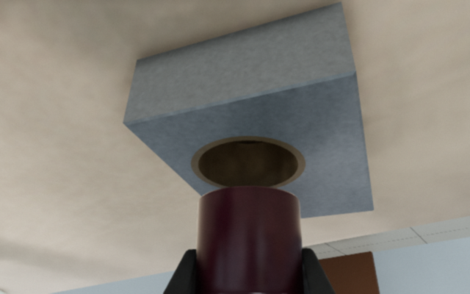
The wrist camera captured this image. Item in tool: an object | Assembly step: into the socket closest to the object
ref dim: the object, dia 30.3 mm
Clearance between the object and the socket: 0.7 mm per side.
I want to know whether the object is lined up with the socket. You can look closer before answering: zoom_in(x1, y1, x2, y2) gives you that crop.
zoom_in(150, 34, 410, 294)
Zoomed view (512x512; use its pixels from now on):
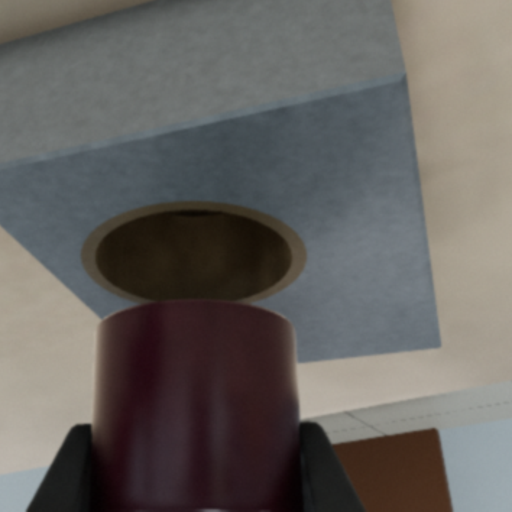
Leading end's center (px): [194, 333]
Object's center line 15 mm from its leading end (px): [195, 434]
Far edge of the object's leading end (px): [194, 361]
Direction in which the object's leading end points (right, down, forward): [0.01, -0.89, 0.45]
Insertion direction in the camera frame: [0.02, -0.85, 0.53]
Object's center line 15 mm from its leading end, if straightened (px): [194, 432]
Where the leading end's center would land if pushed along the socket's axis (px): [194, 261]

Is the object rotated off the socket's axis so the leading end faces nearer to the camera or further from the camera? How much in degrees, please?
5° nearer

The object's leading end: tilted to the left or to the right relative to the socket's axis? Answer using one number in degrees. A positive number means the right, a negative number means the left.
-1

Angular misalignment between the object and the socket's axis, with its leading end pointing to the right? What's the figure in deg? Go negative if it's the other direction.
-1

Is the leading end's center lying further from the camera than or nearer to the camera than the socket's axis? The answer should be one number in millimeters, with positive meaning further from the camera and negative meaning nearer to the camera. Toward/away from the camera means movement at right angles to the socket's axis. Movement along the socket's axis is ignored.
-1
